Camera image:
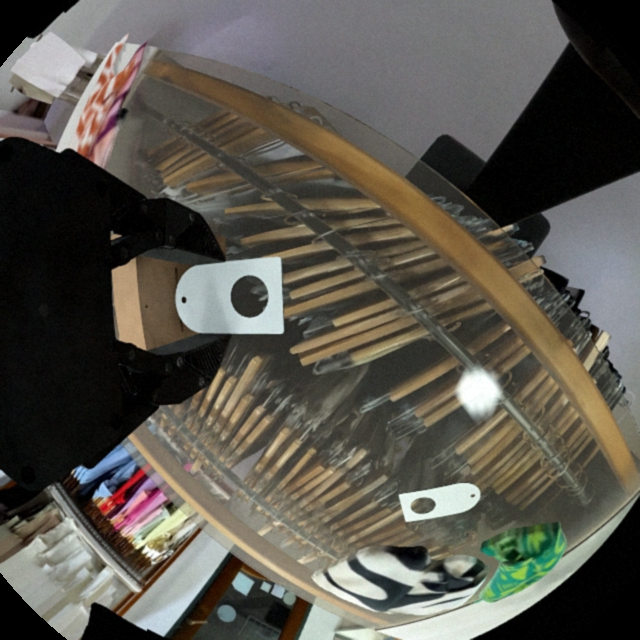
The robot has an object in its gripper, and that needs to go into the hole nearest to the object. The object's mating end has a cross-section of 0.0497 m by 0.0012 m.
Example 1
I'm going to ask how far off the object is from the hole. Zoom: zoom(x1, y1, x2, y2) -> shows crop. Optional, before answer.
zoom(150, 240, 310, 400)
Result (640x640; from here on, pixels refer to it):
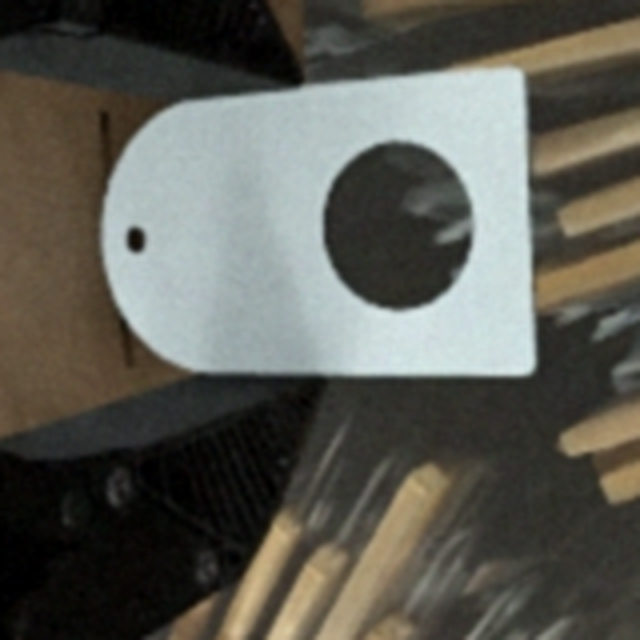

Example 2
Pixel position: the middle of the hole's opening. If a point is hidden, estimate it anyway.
(115, 241)

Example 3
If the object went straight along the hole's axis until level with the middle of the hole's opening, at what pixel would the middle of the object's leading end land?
(98, 242)

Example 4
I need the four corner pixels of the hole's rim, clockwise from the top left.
(99, 112), (108, 112), (135, 368), (126, 370)

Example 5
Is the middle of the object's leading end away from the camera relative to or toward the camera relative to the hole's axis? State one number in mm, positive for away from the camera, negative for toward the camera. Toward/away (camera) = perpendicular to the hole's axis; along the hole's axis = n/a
-4.5

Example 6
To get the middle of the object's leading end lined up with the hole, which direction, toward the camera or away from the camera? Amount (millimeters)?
Away, 4.5 mm

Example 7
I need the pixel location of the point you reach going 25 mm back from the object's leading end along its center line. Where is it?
(205, 235)

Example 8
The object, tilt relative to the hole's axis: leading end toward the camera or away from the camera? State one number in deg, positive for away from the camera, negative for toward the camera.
-5

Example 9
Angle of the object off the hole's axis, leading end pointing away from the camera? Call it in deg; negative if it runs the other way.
-5

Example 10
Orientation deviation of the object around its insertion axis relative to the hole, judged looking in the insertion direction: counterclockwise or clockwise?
clockwise

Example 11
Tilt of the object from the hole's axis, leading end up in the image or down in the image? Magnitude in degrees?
Up, 1°

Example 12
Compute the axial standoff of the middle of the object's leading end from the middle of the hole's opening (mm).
1.5 mm

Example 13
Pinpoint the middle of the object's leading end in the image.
(104, 241)
